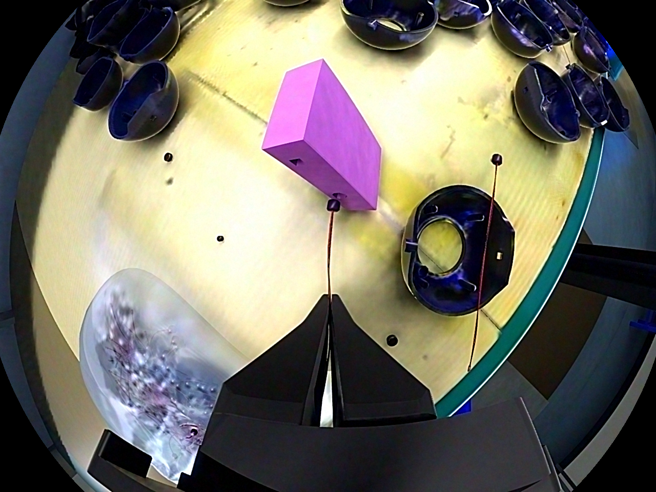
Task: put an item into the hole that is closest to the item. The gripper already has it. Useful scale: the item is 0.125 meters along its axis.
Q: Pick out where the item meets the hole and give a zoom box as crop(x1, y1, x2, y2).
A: crop(280, 180, 380, 280)
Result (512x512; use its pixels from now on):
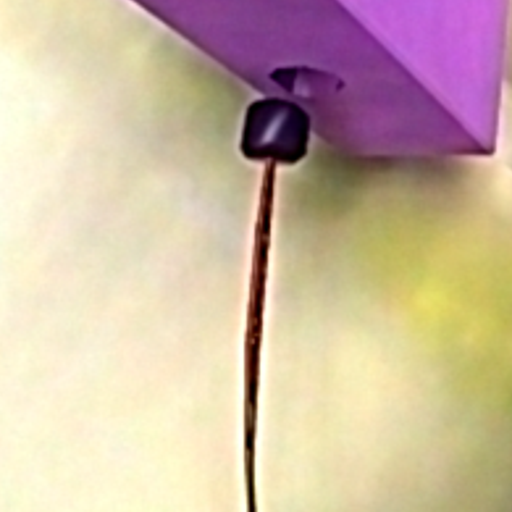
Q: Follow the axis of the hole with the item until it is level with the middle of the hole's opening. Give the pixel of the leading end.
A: (278, 89)
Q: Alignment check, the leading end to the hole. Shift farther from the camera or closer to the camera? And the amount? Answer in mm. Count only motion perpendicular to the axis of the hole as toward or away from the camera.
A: Closer, 3.4 mm
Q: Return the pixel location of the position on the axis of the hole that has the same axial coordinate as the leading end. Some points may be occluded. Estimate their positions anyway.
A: (307, 99)
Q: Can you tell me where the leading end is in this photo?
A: (276, 106)
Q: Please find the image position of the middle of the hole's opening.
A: (309, 82)
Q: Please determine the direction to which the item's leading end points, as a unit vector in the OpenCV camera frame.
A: [0.08, -0.99, 0.13]
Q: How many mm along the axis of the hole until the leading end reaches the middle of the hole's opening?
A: 1.7 mm
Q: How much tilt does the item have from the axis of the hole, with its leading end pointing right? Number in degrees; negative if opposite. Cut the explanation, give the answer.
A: -3.4
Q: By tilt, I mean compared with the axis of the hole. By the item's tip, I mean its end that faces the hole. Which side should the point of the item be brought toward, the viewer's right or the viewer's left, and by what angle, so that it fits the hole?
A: The viewer's right, 3.4°
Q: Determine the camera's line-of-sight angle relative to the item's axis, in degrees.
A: 71.6°
